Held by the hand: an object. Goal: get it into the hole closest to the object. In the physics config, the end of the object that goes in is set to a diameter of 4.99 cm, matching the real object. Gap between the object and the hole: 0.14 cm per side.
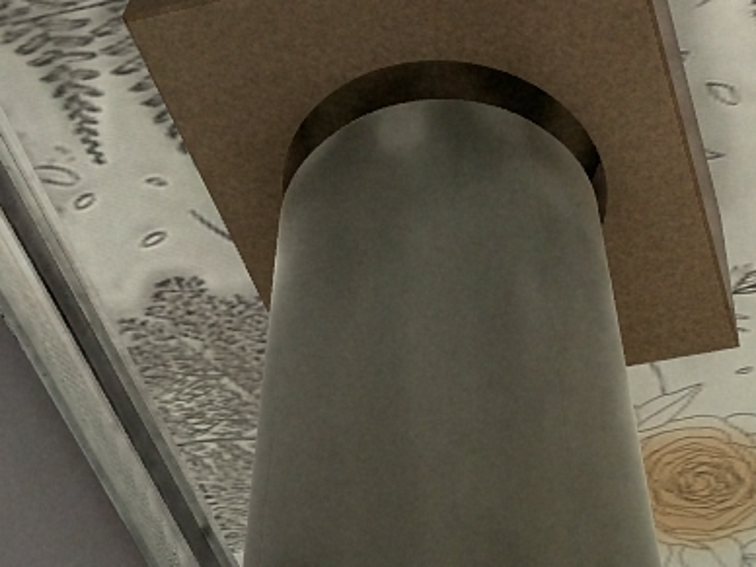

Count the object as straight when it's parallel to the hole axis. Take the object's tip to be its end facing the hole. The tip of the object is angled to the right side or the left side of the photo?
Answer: It is angled to the left side.
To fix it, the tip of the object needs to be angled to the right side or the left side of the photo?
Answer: It needs to be angled to the right side.
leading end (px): (440, 223)
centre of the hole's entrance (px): (444, 197)
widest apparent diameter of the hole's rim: 325 px
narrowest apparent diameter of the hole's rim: 254 px
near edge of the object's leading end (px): (454, 95)
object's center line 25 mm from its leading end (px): (443, 335)
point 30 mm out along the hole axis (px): (430, 324)
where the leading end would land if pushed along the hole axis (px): (443, 194)
